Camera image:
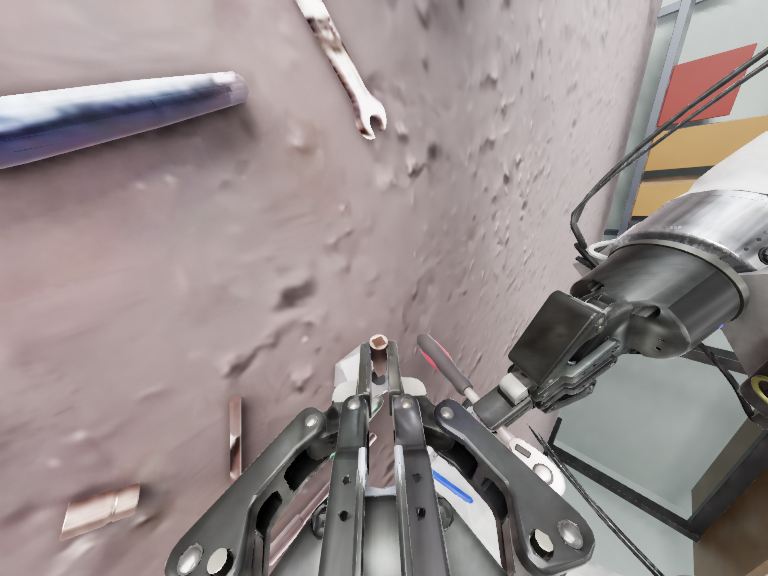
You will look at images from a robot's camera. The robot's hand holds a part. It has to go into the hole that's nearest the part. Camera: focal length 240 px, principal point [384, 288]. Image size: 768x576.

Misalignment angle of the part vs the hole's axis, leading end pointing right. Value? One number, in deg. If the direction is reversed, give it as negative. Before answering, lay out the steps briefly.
Leading end at [380, 371]
30 mm back along its center line: [378, 345]
If it were straight, that would be at [383, 363]
The difference has a component of 4.9 px left
At about 1.67 px/mm, that's 4.9 / 1.67 = 2.9 mm
Its back end leans asin(2.9 / 30) = 6° that way, so its leading end points right
So: 6
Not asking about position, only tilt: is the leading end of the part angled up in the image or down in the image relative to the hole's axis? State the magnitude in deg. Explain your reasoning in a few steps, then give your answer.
Leading end at [380, 371]
30 mm back along its center line: [378, 345]
If it were straight, that would be at [383, 363]
The difference has a component of 18.8 px up in the image
At about 1.7 px/mm, that's 18.8 / 1.7 = 11.1 mm
Its back end leans asin(11.1 / 30) = 22° that way, so its leading end points down in the image
So: Down, 22°
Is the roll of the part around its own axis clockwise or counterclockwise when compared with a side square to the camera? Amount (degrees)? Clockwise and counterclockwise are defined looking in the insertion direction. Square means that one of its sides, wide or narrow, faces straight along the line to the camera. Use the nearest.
Counterclockwise, 25°
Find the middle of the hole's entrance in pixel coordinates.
[379, 375]
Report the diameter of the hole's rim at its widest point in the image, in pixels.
19 px
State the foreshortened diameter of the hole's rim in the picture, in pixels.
18 px
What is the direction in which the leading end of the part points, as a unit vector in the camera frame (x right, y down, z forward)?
[0.01, 0.76, 0.65]
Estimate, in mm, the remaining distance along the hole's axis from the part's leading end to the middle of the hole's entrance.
Unclear from nearly end-on: roughly 3 to 23 mm. A look from the side would help.
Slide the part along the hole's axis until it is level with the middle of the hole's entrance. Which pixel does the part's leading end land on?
[378, 374]
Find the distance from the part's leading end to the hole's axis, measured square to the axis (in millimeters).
0.8 mm
